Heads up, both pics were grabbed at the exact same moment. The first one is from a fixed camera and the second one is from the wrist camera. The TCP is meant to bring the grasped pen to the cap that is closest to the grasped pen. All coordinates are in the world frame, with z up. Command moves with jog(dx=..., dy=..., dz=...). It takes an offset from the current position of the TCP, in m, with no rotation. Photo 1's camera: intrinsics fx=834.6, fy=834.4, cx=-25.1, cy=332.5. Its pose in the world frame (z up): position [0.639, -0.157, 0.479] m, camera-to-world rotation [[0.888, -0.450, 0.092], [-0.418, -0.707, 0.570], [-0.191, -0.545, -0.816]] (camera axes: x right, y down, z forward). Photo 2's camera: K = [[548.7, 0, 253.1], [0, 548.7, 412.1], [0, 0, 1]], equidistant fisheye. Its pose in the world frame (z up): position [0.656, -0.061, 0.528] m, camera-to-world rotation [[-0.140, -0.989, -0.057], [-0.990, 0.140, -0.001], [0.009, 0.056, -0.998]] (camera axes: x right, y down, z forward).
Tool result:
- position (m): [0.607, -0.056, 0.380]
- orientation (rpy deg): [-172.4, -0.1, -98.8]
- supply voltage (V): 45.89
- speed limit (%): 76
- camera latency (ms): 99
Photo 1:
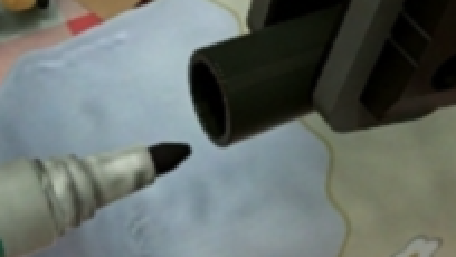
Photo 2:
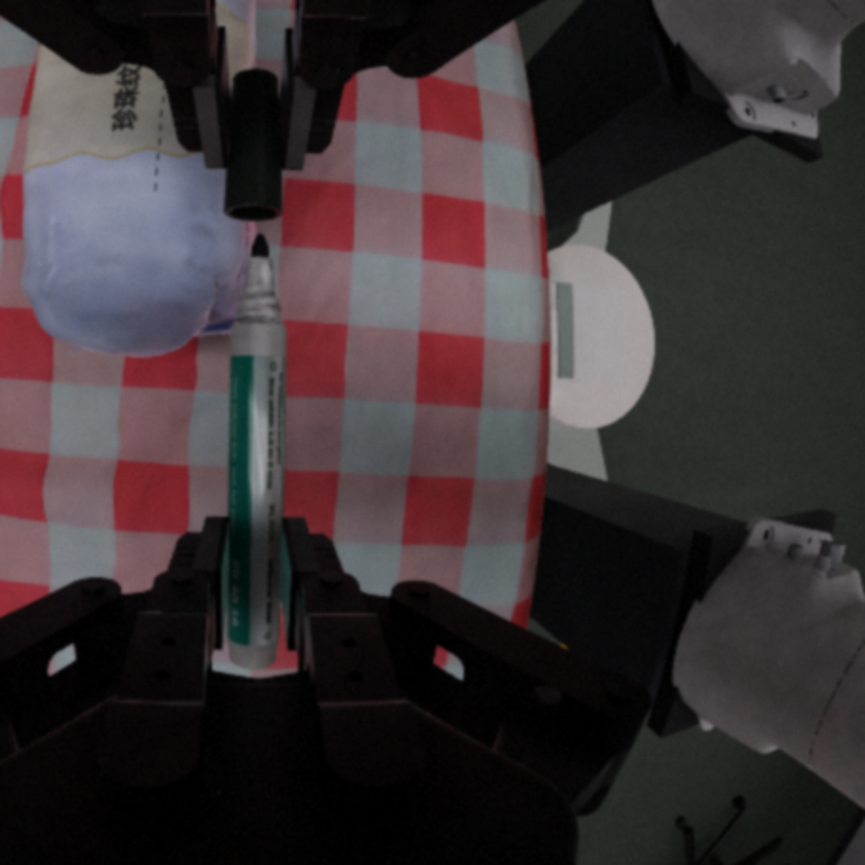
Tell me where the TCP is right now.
[0.607, -0.056, 0.380]
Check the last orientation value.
[-172.4, -0.1, -98.8]
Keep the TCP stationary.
jog(dx=0.000, dy=0.000, dz=0.000)
